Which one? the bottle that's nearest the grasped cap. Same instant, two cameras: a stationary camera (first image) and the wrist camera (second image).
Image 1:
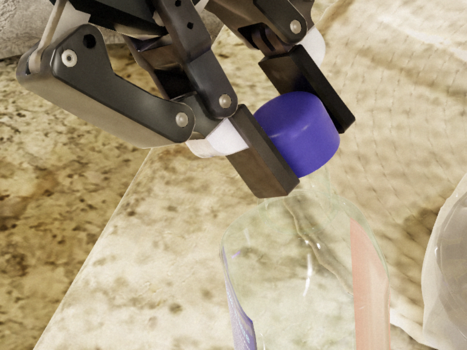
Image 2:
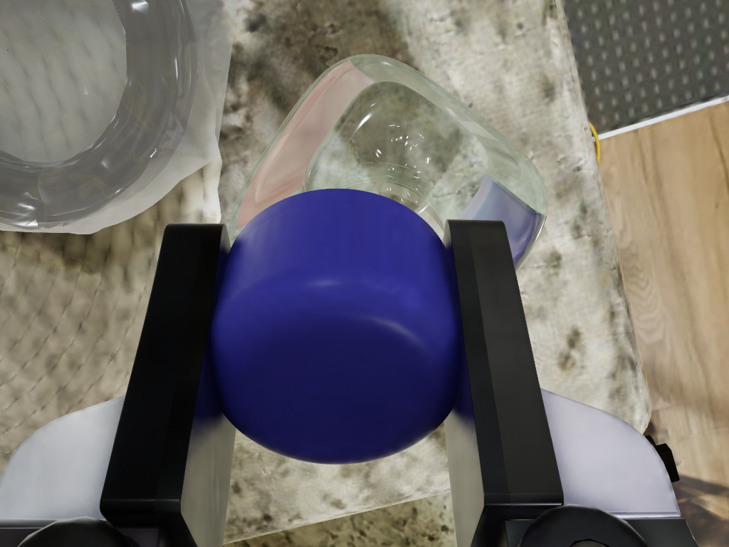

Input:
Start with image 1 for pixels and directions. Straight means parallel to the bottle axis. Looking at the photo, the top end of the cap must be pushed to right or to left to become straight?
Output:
right
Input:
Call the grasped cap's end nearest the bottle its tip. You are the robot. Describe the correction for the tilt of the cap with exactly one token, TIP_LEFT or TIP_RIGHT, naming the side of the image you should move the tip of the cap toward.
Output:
TIP_LEFT
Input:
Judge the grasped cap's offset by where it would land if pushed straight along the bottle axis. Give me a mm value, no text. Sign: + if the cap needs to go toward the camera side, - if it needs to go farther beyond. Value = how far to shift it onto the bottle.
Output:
2.5
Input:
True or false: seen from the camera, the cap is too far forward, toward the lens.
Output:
False
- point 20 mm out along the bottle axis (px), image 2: x=360, y=315
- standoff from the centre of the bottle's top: 9.4 mm
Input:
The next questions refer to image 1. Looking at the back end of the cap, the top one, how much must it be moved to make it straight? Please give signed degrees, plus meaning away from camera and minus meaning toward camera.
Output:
-11°
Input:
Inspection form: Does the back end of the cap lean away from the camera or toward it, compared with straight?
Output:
The back end leans 11° away from the camera.
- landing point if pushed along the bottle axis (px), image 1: x=303, y=171
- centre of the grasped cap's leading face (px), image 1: x=301, y=154
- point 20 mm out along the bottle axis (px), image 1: x=292, y=138
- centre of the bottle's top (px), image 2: x=370, y=274
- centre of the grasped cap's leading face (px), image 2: x=339, y=287
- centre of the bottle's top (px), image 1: x=296, y=177
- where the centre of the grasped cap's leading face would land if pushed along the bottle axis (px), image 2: x=346, y=270
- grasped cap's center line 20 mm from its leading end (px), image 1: x=280, y=112
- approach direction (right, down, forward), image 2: [0.07, -0.24, 0.97]
